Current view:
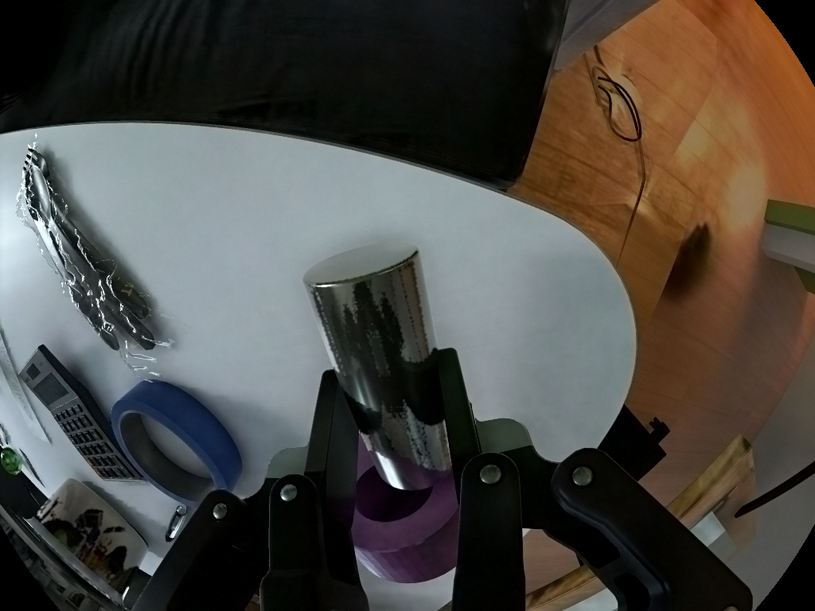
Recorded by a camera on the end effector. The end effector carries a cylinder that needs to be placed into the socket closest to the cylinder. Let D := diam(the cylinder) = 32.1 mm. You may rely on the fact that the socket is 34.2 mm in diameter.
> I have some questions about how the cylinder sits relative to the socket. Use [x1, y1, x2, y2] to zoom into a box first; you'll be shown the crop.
[160, 120, 610, 570]
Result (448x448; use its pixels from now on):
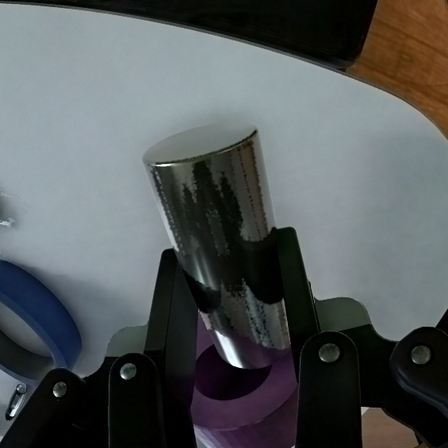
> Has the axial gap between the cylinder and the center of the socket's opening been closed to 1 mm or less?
No
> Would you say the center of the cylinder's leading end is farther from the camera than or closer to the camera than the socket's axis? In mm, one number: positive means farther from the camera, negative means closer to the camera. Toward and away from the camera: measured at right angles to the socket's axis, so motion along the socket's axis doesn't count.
2.7
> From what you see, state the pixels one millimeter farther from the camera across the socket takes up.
1.8
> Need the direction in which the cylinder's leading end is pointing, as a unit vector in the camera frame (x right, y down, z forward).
[0.20, 0.89, 0.41]
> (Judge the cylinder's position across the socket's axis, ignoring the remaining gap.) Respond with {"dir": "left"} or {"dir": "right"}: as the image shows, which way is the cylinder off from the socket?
{"dir": "right"}
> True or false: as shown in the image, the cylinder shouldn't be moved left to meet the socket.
False
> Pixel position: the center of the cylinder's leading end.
[255, 336]
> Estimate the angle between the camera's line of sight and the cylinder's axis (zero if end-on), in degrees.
39°
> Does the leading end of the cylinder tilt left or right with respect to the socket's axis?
Left
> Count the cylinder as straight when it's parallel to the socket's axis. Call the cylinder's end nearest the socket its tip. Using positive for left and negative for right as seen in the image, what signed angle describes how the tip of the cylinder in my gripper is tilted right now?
3°
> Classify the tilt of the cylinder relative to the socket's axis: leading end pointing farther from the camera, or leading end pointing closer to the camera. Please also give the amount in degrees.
Farther, 7°
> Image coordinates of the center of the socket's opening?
[231, 365]
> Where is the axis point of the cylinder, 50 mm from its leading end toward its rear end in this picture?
[225, 236]
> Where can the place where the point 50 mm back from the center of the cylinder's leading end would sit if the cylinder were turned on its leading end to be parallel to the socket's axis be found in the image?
[212, 231]
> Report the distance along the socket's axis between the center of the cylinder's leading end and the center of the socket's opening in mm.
7.5 mm
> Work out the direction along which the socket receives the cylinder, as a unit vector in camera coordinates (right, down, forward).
[0.29, 0.91, 0.31]
